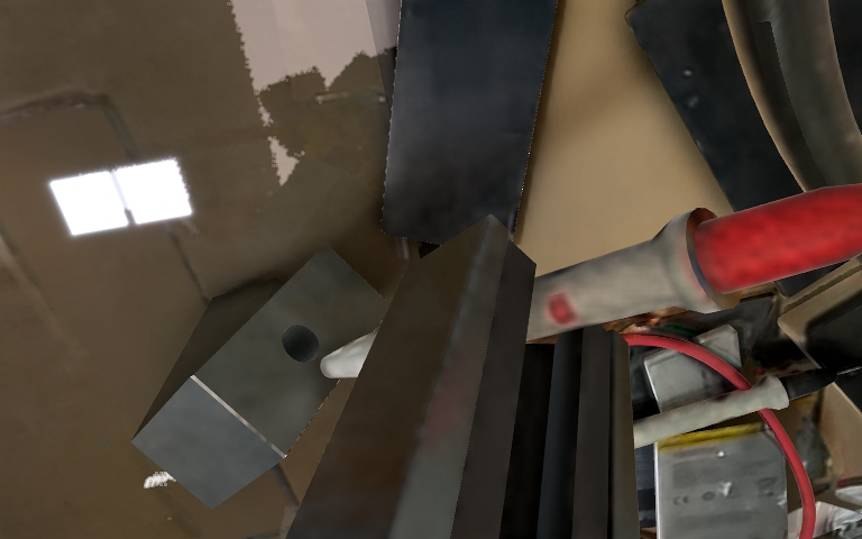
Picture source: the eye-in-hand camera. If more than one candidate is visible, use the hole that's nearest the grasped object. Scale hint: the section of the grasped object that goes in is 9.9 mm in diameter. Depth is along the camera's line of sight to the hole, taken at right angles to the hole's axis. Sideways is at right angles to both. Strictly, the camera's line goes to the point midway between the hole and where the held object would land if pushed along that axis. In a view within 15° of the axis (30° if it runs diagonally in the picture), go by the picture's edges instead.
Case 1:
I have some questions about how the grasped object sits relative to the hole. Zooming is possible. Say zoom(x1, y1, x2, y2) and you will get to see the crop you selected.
zoom(210, 280, 380, 450)
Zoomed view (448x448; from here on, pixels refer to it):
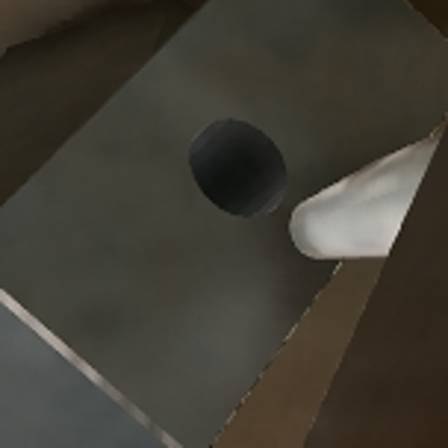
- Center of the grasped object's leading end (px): (316, 228)
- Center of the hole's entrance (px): (239, 167)
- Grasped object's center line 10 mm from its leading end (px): (367, 214)
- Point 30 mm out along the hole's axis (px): (401, 18)
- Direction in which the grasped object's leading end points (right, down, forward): [-0.61, 0.26, 0.75]
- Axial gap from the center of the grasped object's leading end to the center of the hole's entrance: 2.2 mm
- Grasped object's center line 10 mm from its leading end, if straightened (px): (369, 184)
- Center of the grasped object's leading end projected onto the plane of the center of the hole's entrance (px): (305, 237)
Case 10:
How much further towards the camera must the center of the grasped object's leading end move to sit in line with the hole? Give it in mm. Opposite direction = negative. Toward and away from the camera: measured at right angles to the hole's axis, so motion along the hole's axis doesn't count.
0.5
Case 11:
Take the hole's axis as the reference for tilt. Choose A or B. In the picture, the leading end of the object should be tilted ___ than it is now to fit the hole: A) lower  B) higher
A
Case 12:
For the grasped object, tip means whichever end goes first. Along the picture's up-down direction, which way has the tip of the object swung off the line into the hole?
Upward
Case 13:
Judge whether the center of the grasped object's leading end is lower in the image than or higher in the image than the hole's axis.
Lower
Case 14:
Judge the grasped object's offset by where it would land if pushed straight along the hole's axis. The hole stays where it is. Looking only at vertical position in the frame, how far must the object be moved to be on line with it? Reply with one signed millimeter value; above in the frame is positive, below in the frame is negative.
+9.7 mm
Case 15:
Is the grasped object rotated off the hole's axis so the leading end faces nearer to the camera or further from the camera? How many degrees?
14° further
